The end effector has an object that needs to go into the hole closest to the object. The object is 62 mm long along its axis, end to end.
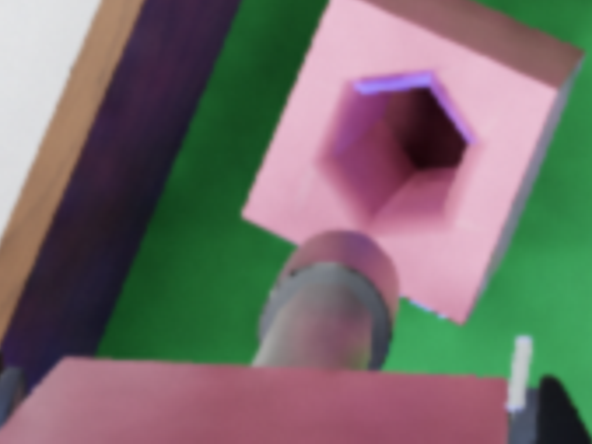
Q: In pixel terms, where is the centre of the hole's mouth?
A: (397, 155)
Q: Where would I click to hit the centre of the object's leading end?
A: (339, 292)
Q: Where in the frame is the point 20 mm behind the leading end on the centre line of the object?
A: (316, 353)
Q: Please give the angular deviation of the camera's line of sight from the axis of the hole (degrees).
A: 17.8
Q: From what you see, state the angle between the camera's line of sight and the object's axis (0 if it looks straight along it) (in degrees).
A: 14.0
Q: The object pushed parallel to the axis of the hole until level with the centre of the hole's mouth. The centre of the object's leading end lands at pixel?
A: (381, 244)
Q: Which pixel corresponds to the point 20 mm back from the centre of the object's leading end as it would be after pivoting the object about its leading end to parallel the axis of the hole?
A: (273, 367)
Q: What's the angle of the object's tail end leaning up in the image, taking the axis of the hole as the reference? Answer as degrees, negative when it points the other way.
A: 3.2
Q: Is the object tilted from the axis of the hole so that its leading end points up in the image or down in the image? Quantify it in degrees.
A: 3.2° down
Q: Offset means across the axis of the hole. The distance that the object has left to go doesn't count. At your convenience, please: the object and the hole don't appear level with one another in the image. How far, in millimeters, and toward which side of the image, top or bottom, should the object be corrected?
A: Toward the top, 9 mm
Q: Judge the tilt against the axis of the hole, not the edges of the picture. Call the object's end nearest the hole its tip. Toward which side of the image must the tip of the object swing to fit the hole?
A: Right
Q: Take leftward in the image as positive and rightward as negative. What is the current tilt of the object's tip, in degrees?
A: 10.1°
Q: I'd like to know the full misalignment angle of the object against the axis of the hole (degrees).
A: 10.6
